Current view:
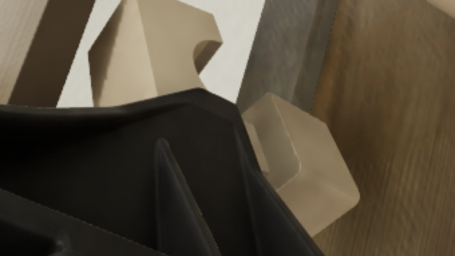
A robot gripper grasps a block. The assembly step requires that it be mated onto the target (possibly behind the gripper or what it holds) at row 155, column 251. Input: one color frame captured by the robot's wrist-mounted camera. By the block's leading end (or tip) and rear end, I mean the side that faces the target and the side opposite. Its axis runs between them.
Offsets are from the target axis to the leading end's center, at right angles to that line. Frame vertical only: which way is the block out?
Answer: Toward the top

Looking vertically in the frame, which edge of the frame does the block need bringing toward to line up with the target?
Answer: The bottom edge

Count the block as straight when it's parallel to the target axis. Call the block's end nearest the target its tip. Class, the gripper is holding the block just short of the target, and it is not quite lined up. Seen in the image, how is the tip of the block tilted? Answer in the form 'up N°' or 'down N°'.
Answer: up 8°

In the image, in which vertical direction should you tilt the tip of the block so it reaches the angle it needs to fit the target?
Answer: Down

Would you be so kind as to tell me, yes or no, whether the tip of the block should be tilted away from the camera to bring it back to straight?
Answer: Yes

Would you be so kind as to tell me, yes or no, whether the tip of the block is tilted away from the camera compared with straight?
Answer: No

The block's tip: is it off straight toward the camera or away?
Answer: Toward, by 9°.

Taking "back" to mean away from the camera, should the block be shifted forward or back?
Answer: back

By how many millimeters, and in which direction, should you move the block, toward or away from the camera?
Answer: 3.0 mm away from the camera
